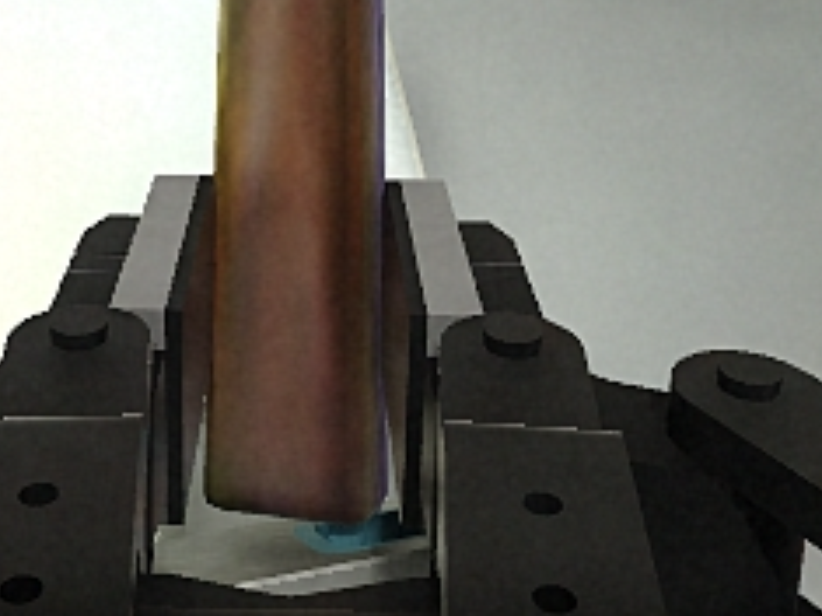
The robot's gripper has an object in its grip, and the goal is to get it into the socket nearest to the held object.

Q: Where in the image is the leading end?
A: (295, 511)
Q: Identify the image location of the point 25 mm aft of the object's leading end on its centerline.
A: (298, 295)
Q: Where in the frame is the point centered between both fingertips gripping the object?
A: (298, 280)
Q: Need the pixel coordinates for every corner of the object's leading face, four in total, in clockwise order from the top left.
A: (199, 514), (233, 491), (389, 509), (364, 533)
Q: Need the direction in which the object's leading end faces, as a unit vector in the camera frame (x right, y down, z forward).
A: [-0.01, 1.00, -0.07]
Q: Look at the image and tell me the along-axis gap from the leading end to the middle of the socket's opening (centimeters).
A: 0.23
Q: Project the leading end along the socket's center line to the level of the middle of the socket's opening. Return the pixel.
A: (297, 531)
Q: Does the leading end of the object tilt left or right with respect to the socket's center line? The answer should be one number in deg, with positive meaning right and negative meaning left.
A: -6
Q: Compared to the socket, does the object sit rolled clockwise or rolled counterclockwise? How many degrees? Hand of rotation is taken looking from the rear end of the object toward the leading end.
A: 37° clockwise
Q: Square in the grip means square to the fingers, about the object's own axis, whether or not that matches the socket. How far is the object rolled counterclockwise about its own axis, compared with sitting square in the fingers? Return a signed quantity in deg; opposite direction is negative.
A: -19
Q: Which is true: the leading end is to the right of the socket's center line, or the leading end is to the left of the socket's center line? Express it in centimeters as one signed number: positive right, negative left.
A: -1.33
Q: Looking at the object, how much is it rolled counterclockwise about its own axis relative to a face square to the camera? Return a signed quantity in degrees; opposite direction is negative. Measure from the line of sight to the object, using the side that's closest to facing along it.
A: -20
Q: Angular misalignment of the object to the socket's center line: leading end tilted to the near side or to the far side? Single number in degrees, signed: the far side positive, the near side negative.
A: +2
